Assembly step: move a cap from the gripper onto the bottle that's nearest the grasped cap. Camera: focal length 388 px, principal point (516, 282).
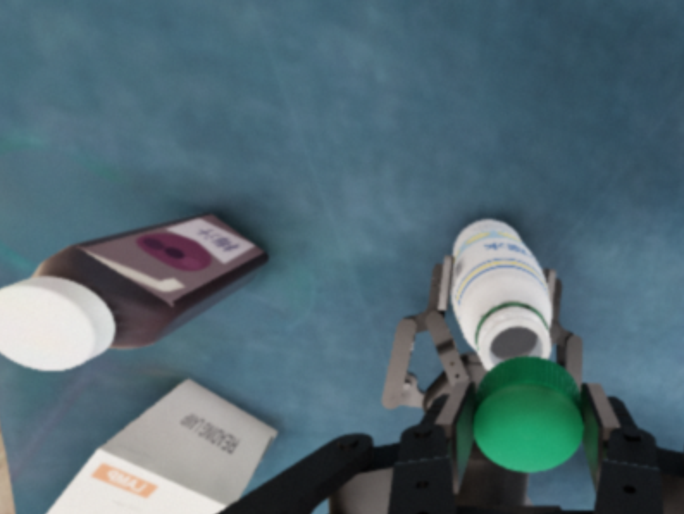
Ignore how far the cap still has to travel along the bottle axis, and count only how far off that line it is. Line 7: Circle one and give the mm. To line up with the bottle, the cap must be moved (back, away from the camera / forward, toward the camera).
Forward, toward the camera, 3.9 mm

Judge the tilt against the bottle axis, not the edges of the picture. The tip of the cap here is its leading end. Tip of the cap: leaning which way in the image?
Right
